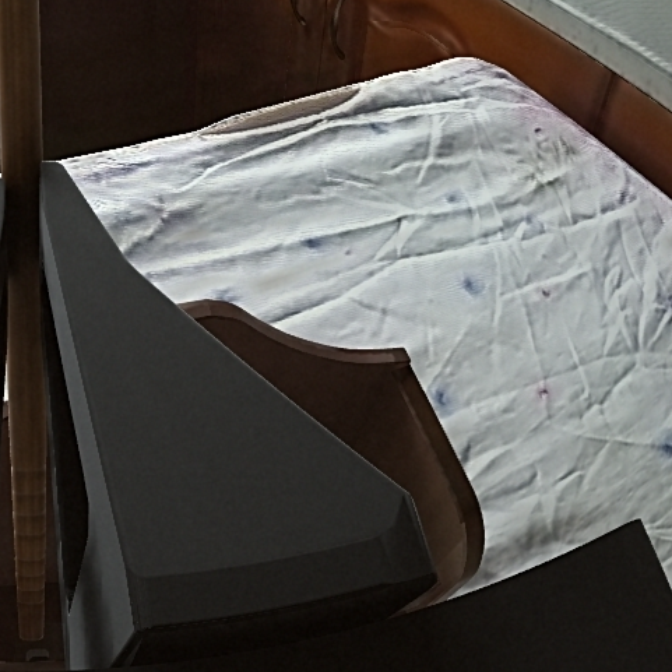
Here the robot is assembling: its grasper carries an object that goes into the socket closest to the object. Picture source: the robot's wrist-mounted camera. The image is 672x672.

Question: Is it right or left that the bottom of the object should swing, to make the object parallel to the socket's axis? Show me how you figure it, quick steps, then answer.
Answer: Bottom at (31, 631)
50 mm back along its center line: (30, 560)
If it were straight, that would be at (16, 584)
The difference has a component of 13.7 px right
At about 4.21 px/mm, that's 13.7 / 4.21 = 3.3 mm
Its tail end leans asin(3.3 / 50) = 4° that way, so its bottom points left
Final answer: Right

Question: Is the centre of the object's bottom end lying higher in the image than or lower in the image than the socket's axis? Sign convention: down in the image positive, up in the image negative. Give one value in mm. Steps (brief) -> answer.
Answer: Bottom at (31, 631), socket at (37, 658)
Gap along the axis ≈ 49.5 mm
Pushed straight in, it lands at (41, 662)
Its miss has a component of 4.0 px down in the image
Scale that way ≈ 2.45 px/mm
Offset = 4.0 / 2.45 = 1.6 mm
Final answer: 1.6

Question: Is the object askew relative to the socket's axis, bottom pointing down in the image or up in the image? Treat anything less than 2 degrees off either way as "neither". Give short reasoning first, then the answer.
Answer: Bottom at (31, 631)
50 mm back along its center line: (30, 560)
If it were straight, that would be at (16, 584)
The difference has a component of 23.9 px up in the image
At about 3.52 px/mm, that's 23.9 / 3.52 = 6.8 mm
Its tail end leans asin(6.8 / 50) = 8° that way, so its bottom points down in the image
Final answer: Down

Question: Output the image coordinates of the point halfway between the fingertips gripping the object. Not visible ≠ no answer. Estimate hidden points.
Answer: (23, 198)

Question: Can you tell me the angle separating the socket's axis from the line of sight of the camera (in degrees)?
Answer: 13

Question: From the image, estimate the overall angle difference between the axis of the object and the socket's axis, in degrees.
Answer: 9
